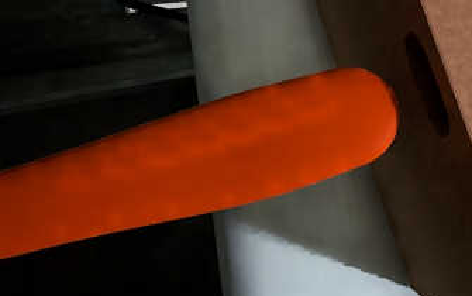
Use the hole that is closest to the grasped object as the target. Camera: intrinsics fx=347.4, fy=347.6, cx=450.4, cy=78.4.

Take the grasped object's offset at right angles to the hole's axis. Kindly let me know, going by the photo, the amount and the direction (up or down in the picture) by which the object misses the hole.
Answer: Down, 1.7 mm
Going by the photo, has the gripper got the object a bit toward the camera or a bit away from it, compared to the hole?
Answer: A bit away from the camera, 4.5 mm.
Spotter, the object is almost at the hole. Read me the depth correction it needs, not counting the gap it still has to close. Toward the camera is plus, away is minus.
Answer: +4.5 mm
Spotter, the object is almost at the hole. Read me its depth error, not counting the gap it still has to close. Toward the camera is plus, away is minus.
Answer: -4.5 mm
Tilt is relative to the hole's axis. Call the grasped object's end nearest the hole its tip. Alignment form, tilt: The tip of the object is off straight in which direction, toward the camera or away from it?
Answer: The tip is off straight by 7° toward the camera.
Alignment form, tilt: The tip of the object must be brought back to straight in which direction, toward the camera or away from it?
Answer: The tip must be brought back 7° away from the camera.
